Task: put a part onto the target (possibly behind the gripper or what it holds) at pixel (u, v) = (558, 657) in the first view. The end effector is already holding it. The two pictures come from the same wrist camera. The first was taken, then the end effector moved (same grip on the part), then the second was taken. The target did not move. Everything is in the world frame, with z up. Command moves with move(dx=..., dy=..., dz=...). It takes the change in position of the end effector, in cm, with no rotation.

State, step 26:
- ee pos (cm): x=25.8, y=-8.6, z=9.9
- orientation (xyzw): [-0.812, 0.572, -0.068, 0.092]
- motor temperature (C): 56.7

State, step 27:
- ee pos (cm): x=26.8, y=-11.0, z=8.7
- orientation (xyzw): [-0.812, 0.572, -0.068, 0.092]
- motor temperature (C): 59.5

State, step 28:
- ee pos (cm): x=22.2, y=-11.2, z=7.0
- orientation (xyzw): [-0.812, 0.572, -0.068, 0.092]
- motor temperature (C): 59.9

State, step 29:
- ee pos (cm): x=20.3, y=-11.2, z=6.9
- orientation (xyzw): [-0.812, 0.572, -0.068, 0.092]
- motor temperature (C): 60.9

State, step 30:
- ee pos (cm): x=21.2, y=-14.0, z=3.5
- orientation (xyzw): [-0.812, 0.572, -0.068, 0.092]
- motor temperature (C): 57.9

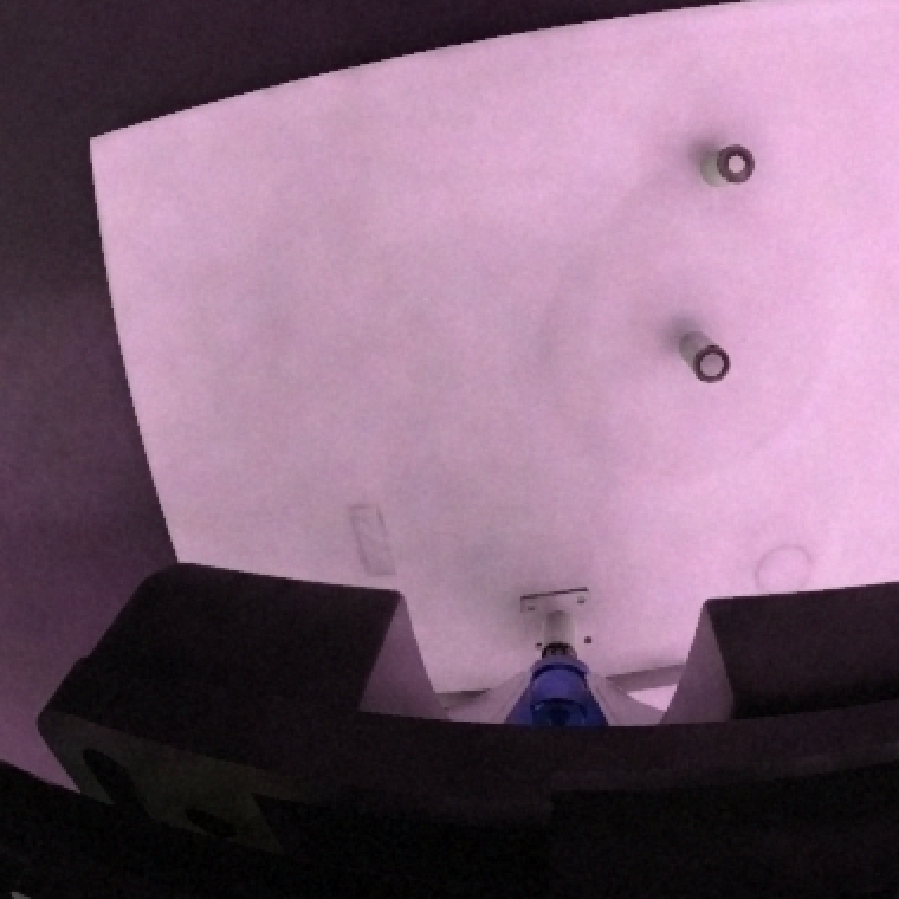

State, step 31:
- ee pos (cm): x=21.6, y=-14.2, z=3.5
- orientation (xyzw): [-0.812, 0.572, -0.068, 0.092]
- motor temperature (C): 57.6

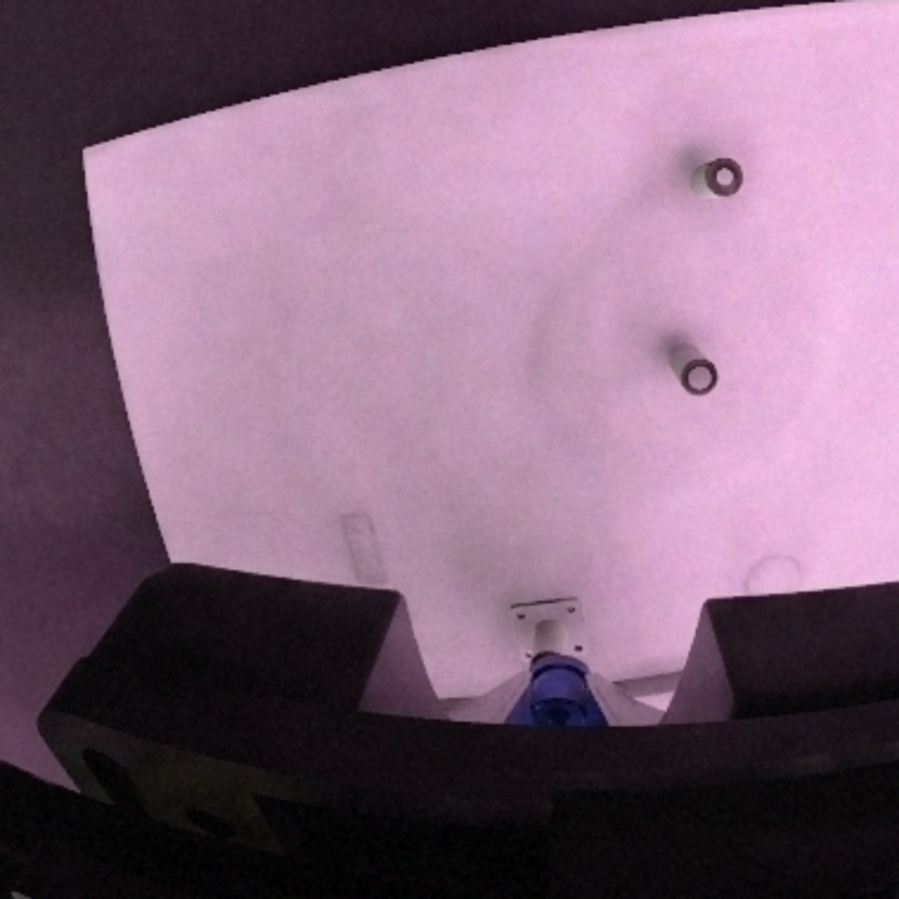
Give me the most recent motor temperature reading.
57.6 C
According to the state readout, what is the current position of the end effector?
x=21.6, y=-14.2, z=3.5
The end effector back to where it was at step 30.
move(dx=-0.4, dy=0.2, dz=0.0)
